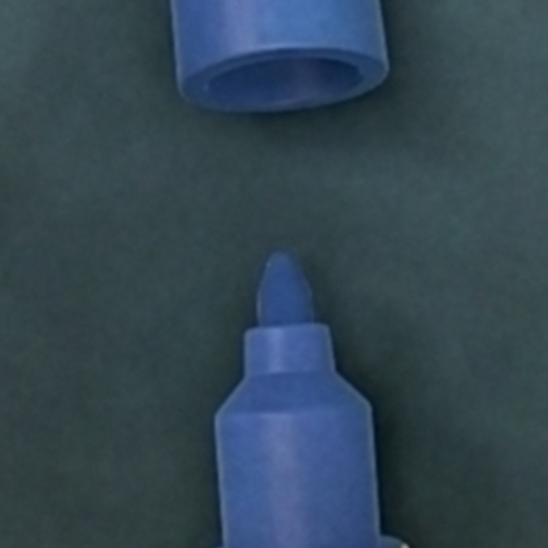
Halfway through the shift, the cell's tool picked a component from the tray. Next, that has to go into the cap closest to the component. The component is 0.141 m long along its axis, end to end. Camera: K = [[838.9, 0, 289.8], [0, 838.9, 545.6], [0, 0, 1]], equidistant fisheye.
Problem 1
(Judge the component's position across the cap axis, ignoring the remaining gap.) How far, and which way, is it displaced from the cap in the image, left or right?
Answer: 1.8 mm left
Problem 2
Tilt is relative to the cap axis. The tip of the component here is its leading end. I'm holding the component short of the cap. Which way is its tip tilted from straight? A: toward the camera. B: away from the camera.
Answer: B
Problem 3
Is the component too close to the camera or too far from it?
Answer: Too close
